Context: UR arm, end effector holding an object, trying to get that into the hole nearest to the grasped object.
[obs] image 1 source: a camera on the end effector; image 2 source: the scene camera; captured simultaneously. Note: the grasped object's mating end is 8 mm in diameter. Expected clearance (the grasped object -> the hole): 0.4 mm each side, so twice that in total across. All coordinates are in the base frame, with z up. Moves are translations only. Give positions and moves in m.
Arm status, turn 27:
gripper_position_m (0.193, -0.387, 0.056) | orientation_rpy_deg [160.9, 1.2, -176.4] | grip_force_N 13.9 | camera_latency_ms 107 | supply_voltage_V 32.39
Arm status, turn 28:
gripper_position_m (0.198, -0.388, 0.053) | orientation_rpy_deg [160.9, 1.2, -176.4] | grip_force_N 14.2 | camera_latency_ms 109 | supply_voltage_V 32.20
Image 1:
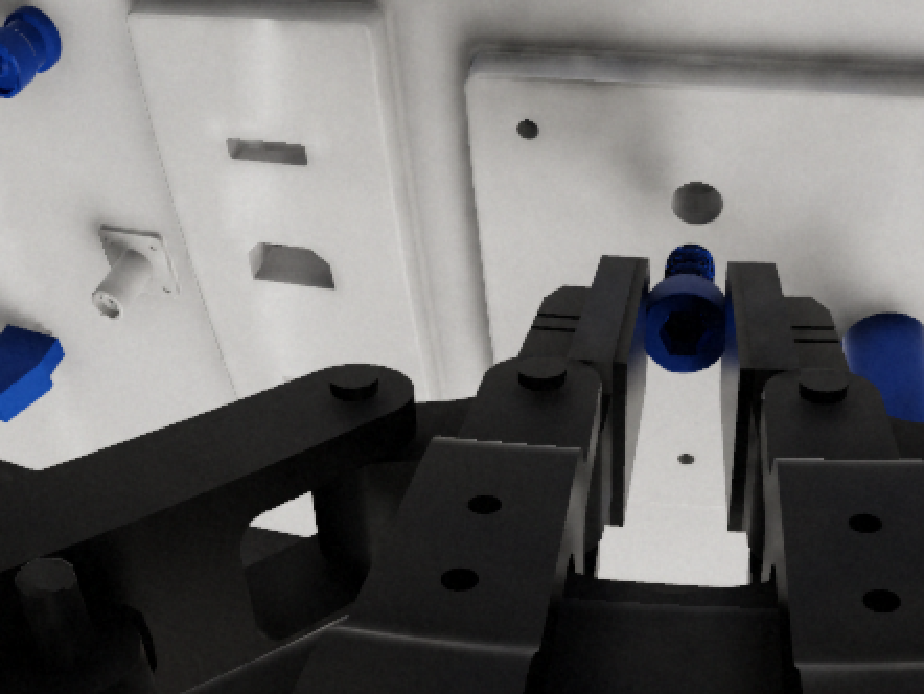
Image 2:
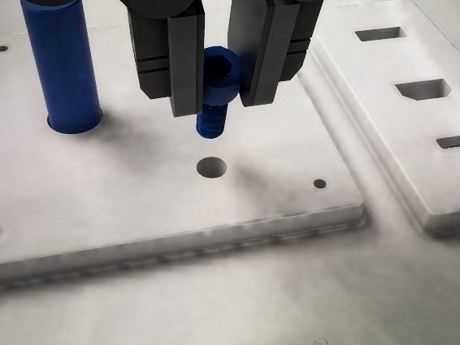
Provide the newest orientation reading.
[160.9, 1.2, -176.4]
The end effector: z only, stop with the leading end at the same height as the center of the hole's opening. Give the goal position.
(0.198, -0.388, 0.041)
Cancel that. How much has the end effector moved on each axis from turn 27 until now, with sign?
(0.005, -0.001, -0.003)
